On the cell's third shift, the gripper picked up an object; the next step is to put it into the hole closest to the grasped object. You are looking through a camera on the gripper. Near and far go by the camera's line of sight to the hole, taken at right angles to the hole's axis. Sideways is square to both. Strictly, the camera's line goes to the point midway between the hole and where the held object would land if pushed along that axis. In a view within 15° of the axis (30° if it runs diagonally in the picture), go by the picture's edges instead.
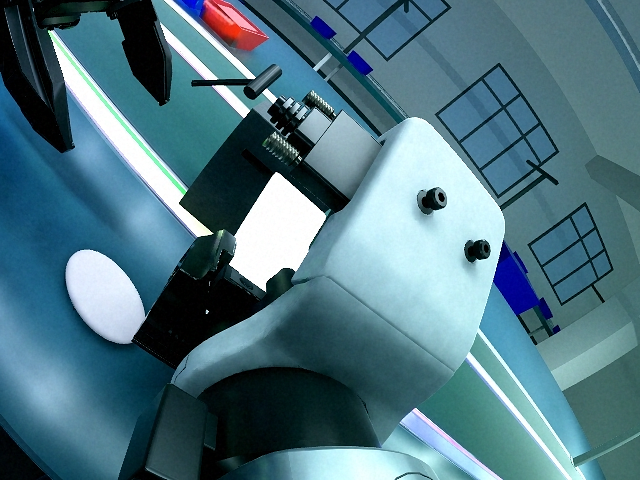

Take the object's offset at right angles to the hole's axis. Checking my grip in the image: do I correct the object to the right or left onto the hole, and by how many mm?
Left, 32 mm
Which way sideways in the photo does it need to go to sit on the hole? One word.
left
